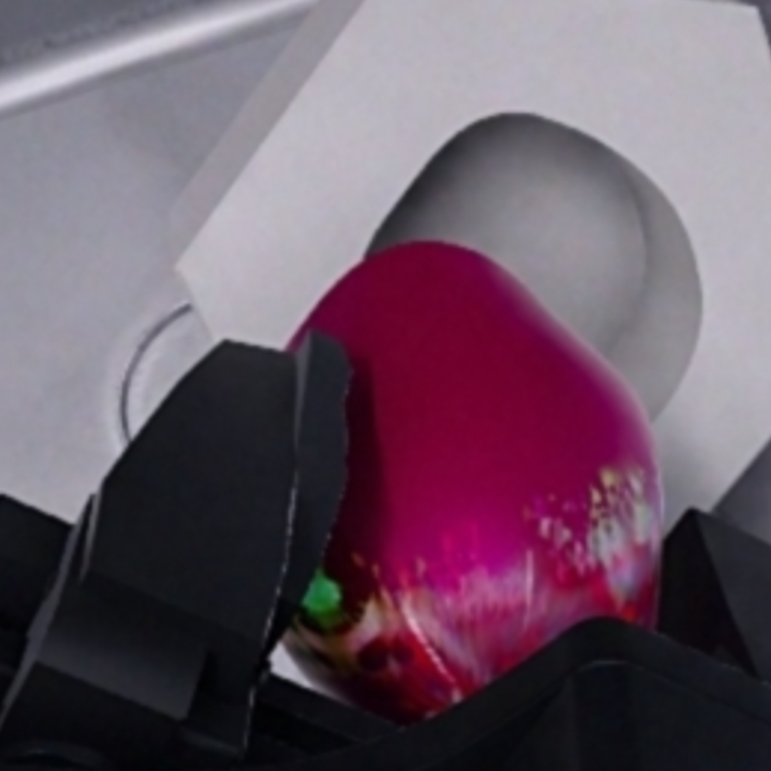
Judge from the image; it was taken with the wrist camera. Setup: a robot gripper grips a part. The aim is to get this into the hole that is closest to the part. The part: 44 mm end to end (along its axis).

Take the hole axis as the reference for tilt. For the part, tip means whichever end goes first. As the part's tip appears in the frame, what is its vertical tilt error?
Tip tilted up
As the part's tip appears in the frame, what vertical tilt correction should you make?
Tip tilted down
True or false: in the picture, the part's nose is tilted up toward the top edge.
True
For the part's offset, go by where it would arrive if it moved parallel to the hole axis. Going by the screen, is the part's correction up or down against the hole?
The correction is up on the screen.
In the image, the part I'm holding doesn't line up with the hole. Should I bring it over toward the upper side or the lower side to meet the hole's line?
upper
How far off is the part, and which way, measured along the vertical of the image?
4.0 mm toward the bottom
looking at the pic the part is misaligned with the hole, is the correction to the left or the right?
to the right
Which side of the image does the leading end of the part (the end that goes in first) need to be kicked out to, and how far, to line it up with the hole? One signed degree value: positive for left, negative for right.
8°
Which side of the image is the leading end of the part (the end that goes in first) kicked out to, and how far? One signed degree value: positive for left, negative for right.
-8°
